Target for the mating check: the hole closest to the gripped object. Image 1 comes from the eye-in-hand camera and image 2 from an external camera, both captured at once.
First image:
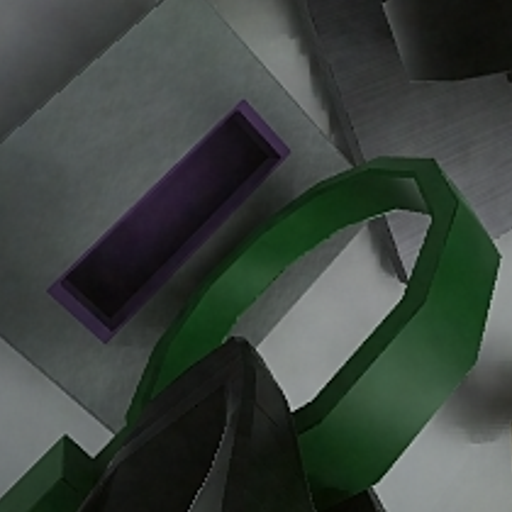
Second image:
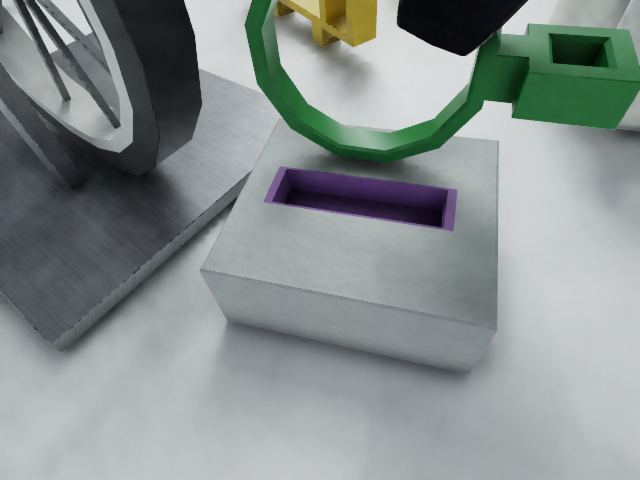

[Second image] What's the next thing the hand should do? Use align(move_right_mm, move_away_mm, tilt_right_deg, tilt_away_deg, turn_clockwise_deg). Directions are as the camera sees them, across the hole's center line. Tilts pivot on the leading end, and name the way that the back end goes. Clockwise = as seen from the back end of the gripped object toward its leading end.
align(-1.9, -21.3, 0, 1, -2)
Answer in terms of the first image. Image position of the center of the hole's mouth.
(177, 216)
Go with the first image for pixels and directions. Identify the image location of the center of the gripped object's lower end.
(244, 270)
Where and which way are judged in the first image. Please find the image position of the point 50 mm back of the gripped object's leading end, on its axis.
(326, 333)
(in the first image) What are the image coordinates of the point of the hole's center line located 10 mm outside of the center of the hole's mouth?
(184, 221)
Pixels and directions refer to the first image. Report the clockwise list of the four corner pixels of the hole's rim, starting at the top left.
(58, 283), (237, 108), (282, 157), (112, 332)
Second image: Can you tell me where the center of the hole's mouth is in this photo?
(359, 195)
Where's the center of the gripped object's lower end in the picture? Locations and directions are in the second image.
(364, 148)
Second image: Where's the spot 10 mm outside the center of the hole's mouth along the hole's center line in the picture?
(359, 175)
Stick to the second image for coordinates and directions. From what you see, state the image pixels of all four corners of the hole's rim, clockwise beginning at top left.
(286, 168), (448, 190), (444, 227), (271, 201)
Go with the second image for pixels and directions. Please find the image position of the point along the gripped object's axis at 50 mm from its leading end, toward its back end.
(368, 10)
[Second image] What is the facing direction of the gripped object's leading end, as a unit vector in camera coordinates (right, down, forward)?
[0.07, 0.60, 0.80]
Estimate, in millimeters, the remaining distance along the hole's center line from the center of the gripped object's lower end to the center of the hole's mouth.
3.3 mm
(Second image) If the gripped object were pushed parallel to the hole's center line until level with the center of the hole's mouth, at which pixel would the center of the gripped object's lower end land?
(364, 155)
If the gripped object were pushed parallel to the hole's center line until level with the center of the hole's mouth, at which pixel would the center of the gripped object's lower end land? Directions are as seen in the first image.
(240, 268)
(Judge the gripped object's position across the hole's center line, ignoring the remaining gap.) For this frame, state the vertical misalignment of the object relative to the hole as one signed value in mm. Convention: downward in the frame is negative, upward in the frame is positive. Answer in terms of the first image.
-13.8 mm
